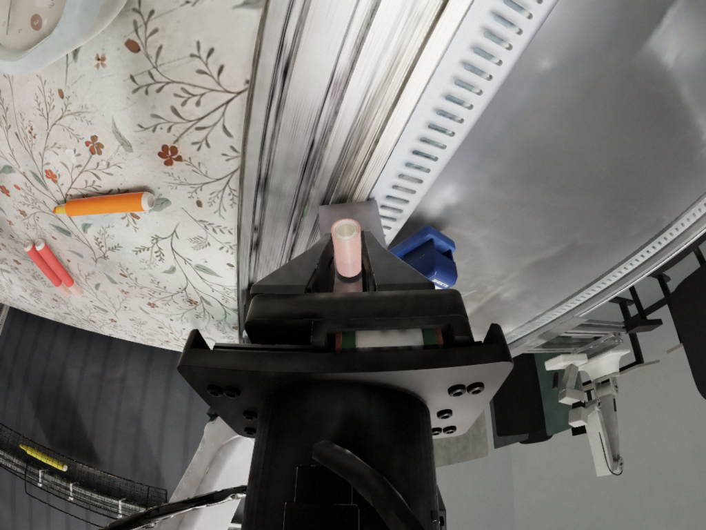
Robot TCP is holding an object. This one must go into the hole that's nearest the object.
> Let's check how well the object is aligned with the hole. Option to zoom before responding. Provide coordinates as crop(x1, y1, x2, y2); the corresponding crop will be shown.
crop(300, 210, 400, 310)
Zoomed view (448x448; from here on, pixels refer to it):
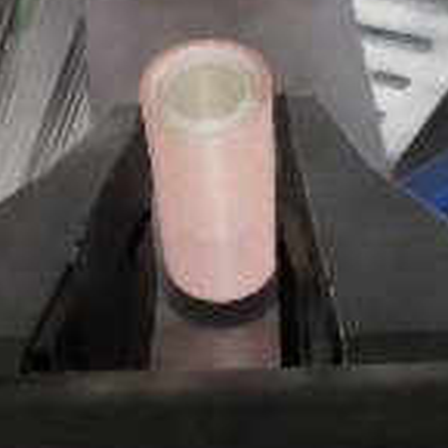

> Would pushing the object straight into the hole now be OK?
Yes. It's lined up and straight, so push it straight in.
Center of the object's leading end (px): (221, 252)
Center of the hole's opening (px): (221, 273)
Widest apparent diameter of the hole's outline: 127 px
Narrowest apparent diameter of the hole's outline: 108 px
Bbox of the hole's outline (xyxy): [158, 220, 284, 328]
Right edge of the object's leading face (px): (278, 248)
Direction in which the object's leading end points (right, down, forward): [0.04, 0.53, 0.85]
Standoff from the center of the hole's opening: 4.9 mm
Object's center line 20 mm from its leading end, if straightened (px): (215, 164)
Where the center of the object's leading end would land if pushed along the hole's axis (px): (222, 272)
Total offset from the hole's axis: 0.3 mm
